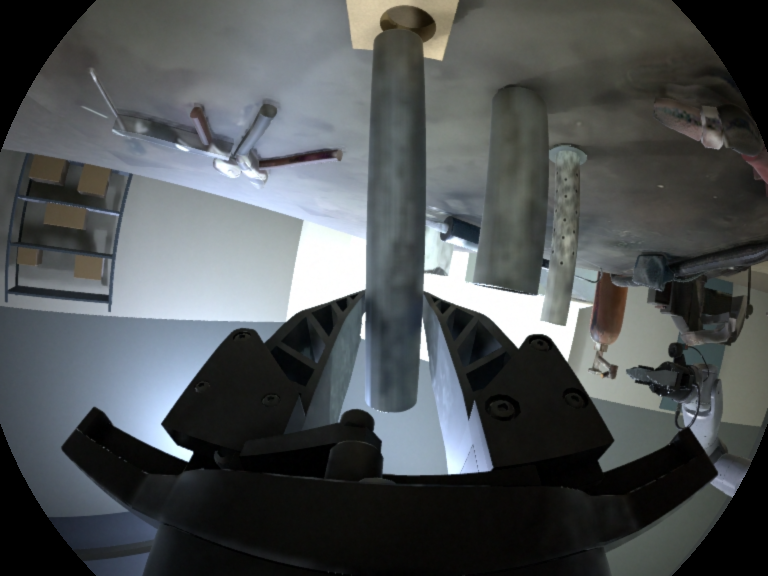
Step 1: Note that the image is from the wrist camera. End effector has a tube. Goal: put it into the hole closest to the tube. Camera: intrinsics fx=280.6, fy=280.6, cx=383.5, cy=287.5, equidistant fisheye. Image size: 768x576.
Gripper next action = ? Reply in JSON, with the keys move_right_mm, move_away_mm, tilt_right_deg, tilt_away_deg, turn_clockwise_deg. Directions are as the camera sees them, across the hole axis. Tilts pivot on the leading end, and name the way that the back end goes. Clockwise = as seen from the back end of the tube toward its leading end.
{"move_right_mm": 2.0, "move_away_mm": -7.6, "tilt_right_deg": -10, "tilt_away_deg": -5, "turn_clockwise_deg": 0}

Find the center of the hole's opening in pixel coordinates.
(407, 25)

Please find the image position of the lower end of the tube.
(398, 43)

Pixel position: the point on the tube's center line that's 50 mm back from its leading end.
(397, 136)

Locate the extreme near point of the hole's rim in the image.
(413, 6)

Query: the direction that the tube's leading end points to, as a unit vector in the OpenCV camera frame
[0.02, -0.99, -0.14]

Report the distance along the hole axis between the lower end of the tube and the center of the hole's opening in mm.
6.1 mm

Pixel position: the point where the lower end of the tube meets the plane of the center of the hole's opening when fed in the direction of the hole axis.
(400, 36)
